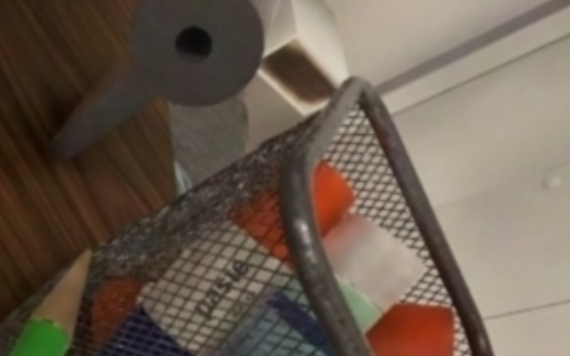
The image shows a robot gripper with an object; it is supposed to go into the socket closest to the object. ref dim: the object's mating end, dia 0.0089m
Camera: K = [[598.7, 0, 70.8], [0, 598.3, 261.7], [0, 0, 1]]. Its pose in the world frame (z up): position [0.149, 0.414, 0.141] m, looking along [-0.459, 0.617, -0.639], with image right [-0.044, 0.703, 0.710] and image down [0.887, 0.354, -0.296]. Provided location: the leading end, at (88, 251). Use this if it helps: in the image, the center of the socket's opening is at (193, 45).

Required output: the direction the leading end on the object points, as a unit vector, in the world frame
[-0.89, 0.46, -0.06]
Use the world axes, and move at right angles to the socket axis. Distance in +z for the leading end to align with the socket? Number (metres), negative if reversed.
+0.0039
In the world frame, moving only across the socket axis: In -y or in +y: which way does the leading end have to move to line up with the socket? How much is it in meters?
-y, 0.0026 m
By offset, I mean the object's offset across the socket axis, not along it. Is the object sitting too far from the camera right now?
Yes
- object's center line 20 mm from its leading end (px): (56, 317)
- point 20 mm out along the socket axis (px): (179, 73)
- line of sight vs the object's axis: 42 deg
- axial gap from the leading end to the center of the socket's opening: 0.0957 m
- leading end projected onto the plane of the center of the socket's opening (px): (187, 59)
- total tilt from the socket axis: 4 deg
